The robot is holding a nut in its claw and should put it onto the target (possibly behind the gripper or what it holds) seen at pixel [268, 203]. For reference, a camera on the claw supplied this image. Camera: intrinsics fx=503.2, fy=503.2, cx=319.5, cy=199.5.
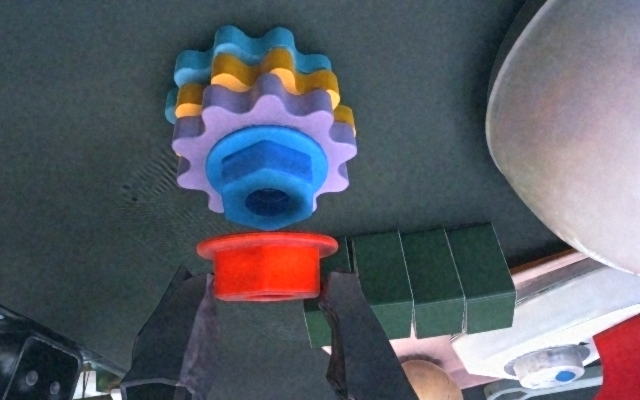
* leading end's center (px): (268, 244)
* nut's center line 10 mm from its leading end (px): (269, 284)
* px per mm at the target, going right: 3.7
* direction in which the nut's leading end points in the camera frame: [-0.04, -0.96, 0.26]
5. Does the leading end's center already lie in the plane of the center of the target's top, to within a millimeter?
no
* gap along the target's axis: 14.3 mm
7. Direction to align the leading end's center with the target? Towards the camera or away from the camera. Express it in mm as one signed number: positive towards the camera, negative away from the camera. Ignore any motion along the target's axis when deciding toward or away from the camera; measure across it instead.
-1.8
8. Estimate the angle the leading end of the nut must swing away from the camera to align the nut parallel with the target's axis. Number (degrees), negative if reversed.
24
